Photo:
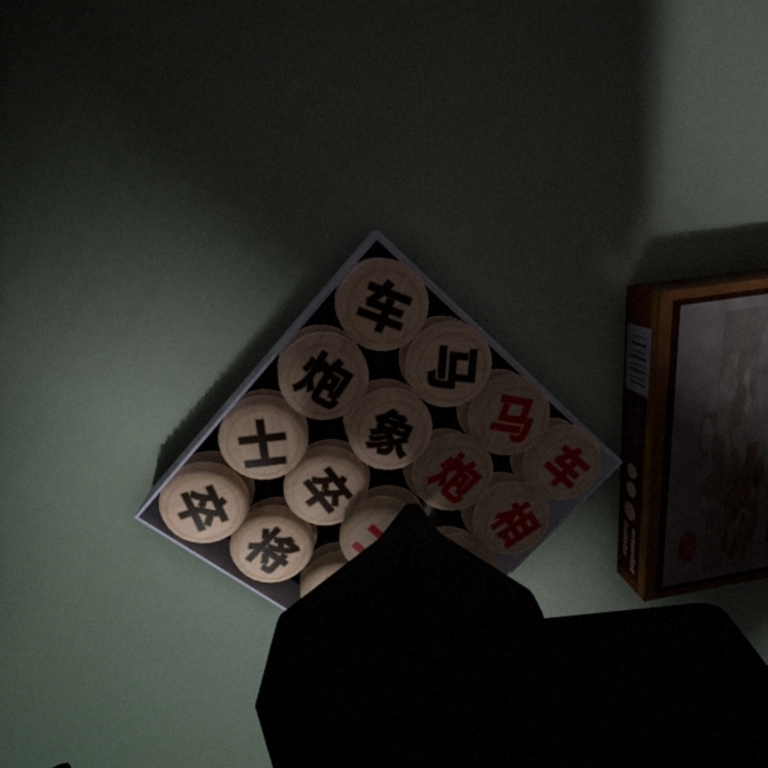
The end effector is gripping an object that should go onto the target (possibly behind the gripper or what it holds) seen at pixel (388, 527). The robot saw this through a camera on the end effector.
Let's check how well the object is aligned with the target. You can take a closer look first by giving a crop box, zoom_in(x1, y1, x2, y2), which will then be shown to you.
zoom_in(290, 440, 450, 600)
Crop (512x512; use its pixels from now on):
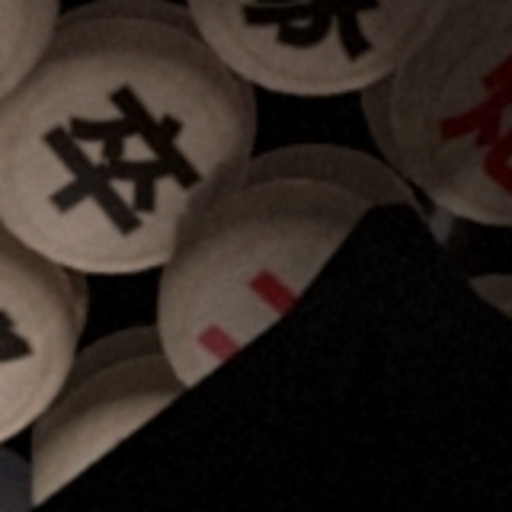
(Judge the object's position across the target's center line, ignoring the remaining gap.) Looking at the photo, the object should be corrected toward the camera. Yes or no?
No
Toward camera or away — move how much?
5.6 mm away from the camera.
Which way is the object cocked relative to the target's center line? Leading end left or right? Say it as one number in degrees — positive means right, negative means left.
+5
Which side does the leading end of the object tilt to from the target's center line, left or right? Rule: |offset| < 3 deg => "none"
Right
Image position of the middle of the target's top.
[314, 279]
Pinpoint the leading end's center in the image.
[291, 283]
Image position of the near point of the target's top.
[288, 179]
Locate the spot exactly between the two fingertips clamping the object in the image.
[398, 260]
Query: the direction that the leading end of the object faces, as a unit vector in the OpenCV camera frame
[-0.05, -0.30, 0.95]
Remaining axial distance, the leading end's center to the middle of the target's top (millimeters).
8.2 mm
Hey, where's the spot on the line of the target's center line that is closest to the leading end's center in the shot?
[326, 323]
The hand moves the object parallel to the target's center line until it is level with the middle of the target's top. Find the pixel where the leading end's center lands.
[281, 241]
